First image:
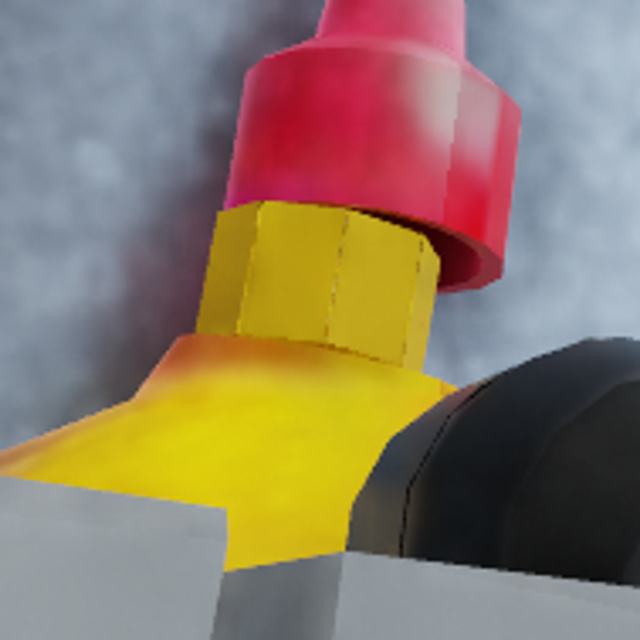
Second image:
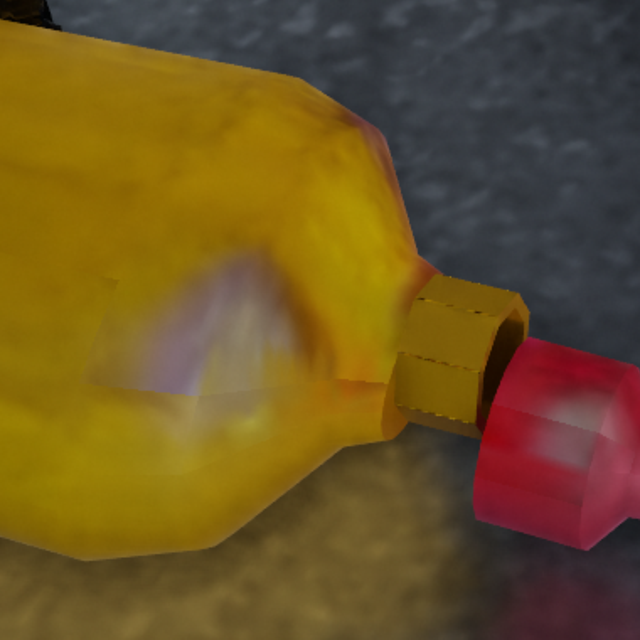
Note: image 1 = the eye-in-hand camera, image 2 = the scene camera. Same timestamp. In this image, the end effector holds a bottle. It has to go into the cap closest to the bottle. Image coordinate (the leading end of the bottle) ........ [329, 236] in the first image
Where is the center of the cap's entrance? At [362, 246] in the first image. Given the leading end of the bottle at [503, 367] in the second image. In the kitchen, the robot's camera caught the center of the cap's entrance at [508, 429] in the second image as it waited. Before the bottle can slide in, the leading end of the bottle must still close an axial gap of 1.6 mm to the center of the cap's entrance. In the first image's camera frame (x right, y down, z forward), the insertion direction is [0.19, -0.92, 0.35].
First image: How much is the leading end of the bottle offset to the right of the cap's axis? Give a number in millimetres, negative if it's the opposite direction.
-2
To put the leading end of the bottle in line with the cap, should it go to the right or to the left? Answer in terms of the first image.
right
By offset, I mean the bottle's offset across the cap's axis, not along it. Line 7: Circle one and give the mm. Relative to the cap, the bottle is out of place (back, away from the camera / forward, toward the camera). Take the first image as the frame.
Forward, toward the camera, 6 mm
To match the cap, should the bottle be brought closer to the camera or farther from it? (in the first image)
Farther
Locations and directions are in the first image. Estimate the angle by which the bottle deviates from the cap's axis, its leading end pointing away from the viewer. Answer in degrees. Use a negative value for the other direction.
-3
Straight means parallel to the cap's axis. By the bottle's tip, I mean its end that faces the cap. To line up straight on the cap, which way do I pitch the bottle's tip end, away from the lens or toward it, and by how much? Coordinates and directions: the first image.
Away from the lens, 3°
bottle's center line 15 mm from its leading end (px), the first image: [291, 454]
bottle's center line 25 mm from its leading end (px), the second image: [280, 312]
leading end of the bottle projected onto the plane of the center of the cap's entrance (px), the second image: [517, 371]
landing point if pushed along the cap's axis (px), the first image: [333, 214]
